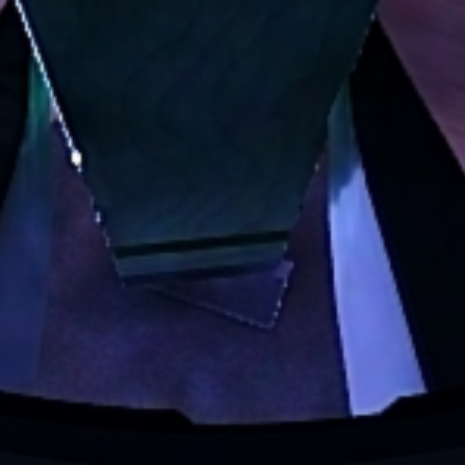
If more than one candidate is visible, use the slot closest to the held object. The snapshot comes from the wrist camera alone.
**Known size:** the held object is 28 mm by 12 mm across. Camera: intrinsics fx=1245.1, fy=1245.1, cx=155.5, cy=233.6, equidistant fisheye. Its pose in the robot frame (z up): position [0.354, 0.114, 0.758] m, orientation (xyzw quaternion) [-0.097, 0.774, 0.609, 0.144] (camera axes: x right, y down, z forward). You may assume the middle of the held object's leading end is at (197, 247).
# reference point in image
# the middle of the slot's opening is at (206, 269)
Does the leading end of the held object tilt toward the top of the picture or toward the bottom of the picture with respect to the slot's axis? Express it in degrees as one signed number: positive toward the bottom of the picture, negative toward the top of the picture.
-2.7

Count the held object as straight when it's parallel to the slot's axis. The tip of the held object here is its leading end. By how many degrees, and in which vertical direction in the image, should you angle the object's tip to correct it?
2.7° down

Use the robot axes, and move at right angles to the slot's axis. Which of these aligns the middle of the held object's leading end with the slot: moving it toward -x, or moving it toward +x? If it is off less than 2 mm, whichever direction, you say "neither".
-x

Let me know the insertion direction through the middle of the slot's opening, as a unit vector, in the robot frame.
[0.00, 1.00, 0.00]

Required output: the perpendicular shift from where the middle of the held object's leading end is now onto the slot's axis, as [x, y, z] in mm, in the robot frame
[-2.8, 0.0, 3.0]

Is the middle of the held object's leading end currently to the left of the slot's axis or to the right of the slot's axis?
left

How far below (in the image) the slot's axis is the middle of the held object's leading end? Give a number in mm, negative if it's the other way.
-3.8

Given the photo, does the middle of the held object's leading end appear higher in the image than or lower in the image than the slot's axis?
higher

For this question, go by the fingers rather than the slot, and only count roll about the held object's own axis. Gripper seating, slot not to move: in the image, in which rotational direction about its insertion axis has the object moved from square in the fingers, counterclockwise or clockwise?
Counterclockwise

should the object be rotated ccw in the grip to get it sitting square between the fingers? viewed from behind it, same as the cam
no

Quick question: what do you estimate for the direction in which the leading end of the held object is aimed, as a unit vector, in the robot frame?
[0.01, 1.00, -0.05]

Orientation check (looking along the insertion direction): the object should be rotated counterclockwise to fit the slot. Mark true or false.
False

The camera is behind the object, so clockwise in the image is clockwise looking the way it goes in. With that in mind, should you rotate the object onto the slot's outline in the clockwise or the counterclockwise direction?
Rotate it in the clockwise direction.
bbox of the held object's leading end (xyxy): [118, 208, 277, 288]
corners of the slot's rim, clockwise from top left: (143, 210), (294, 262), (270, 329), (118, 276)
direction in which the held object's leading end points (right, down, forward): [0.03, 0.19, 0.98]

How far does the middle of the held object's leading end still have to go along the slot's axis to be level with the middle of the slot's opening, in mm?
Hard to tell when looking along the axis: roughly 0 to 17 mm. A look from the side would settle it.
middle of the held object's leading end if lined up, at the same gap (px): (206, 268)
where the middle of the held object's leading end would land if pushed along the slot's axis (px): (197, 249)
